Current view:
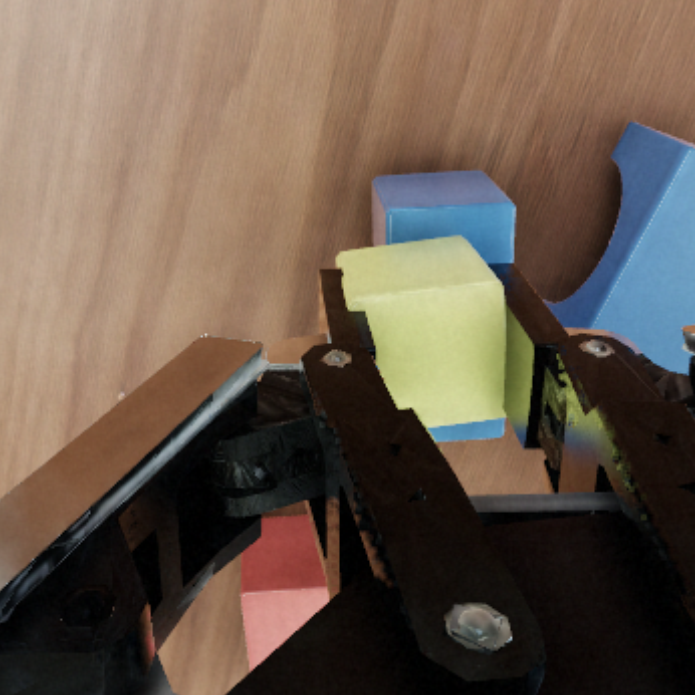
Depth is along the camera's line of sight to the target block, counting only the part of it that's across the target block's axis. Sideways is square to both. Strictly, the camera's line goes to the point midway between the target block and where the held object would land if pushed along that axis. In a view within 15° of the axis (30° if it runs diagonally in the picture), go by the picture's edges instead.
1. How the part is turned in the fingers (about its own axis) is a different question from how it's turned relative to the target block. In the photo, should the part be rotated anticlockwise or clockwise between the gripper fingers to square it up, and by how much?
It should be rotated 6.8° clockwise between the fingers.
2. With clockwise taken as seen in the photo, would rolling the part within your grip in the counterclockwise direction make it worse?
Yes
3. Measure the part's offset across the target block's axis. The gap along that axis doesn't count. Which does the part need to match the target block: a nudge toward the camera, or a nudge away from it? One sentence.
It needs a nudge away from the camera.
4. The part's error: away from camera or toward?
Toward the camera.
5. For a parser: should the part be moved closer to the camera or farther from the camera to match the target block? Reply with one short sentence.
It should be moved farther from the camera.
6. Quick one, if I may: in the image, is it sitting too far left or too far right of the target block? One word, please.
left
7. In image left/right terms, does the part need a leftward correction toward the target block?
No
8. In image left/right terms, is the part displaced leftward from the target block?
Yes
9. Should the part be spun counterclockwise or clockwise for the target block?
Clockwise
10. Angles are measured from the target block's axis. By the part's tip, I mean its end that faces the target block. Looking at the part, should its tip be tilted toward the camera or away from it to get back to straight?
toward
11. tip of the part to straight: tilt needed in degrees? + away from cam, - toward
-2.9°
